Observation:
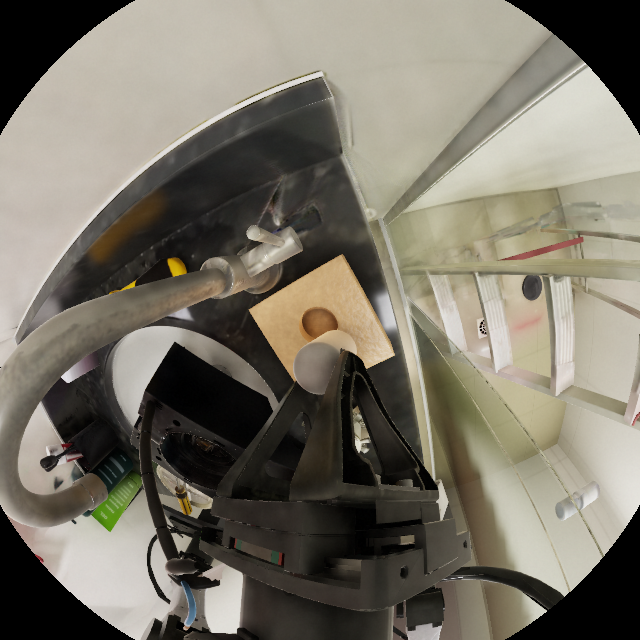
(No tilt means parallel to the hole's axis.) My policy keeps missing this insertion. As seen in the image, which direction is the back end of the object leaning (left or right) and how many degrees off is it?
Left, 9.6 degrees
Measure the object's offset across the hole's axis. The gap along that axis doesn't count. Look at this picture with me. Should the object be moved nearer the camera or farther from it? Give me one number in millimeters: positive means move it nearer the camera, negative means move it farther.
+7 mm
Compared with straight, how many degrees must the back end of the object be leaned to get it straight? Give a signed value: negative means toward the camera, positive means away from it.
+7.5°
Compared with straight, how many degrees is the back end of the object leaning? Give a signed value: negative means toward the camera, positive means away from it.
-7.5°
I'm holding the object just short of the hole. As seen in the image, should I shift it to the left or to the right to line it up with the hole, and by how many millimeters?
To the left, 18 mm
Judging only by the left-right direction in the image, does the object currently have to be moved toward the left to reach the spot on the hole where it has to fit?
Yes
